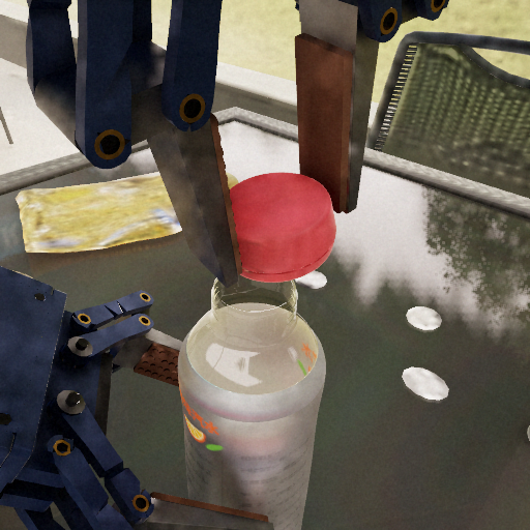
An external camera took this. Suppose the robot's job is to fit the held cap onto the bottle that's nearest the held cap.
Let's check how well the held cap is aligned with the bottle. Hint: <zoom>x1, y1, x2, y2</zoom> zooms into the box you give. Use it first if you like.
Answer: <zoom>180, 180, 380, 380</zoom>
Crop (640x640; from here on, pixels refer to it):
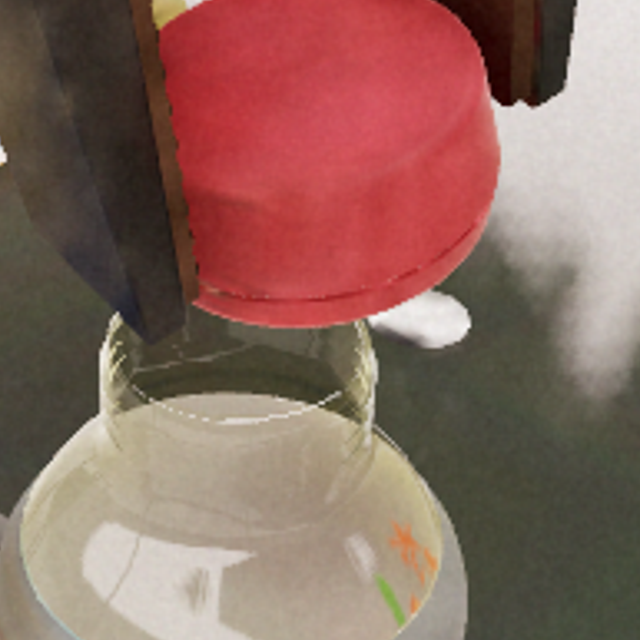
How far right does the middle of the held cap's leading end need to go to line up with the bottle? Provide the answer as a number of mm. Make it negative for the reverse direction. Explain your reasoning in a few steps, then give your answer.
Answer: Lower end at (314, 209), bottle at (239, 338)
Gap along the axis ≈ 18.1 mm
Pushed straight on, it lands at (305, 345)
Its miss has a component of 66.5 px right
Scale that way ≈ 8.89 px/mm
Offset = 66.5 / 8.89 = 7.5 mm
Answer: -7.5
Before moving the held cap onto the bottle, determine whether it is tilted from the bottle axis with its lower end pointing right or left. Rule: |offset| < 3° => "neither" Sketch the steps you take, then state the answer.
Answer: Lower end at (314, 209)
10 mm back along its center line: (304, 135)
If it were straight, that would be at (319, 126)
The difference has a component of 15.5 px left
At about 9.8 px/mm, that's 15.5 / 9.8 = 1.6 mm
Its back end leans asin(1.6 / 10) = 9° that way, so its lower end points right
Answer: Right
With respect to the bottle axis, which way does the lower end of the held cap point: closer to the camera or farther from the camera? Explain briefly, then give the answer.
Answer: If it were straight, the held cap would be seen about 58° from end-on
It's seen about 49° from end-on
Its back end leans 58 - 49 = 9° closer to the camera, so its lower end points farther from the camera
Answer: Farther
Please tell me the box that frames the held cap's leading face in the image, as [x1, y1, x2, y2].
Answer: [141, 100, 492, 336]
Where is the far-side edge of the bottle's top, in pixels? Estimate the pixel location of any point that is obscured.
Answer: (245, 264)
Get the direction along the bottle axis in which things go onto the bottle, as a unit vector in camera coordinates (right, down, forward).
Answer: [-0.04, 0.82, 0.56]
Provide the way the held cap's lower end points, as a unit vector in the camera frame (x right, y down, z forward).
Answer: [0.12, 0.72, 0.68]
